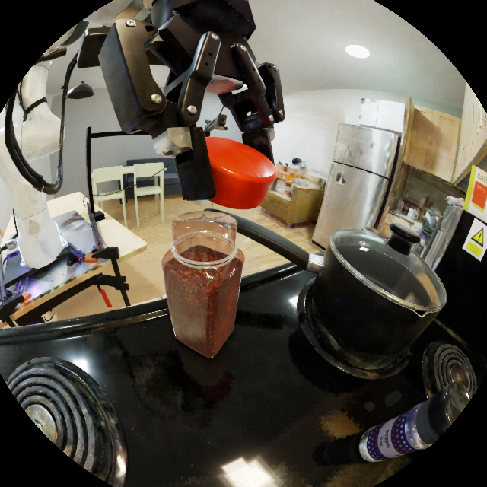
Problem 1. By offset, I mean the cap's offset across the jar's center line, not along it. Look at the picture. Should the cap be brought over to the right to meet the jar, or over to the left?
left
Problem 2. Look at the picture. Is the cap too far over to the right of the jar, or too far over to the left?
right
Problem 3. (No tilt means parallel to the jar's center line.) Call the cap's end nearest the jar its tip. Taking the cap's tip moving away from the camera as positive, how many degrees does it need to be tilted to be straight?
-20°
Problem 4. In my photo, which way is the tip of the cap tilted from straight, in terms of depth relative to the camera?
Away from the camera
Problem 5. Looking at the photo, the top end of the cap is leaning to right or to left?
right
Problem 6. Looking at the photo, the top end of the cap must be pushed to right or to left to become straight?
left
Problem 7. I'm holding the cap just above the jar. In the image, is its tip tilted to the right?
No
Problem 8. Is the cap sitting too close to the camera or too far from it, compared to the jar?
Too close
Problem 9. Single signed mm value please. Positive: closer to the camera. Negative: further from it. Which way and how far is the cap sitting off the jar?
7
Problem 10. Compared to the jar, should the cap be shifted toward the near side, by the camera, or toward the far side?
Toward the far side, 7 mm.
